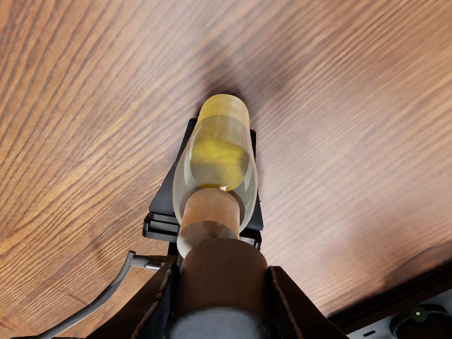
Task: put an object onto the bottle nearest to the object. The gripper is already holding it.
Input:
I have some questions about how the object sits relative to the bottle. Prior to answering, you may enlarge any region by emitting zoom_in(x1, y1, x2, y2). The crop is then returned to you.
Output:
zoom_in(130, 169, 300, 339)
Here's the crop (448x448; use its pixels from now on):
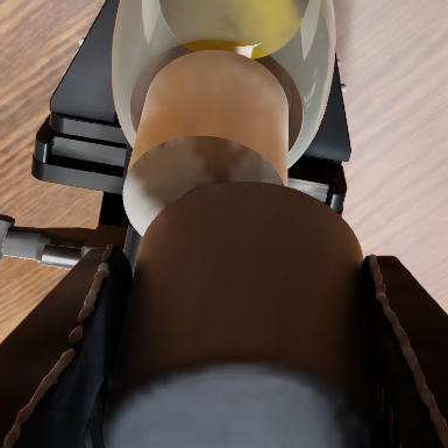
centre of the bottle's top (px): (204, 206)
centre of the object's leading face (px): (250, 269)
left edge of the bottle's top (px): (120, 199)
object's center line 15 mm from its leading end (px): (246, 364)
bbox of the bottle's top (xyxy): [122, 140, 286, 265]
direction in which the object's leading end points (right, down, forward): [0.03, -0.45, 0.89]
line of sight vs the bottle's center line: 43 degrees
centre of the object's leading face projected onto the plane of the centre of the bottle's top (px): (253, 208)
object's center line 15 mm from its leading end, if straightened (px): (246, 365)
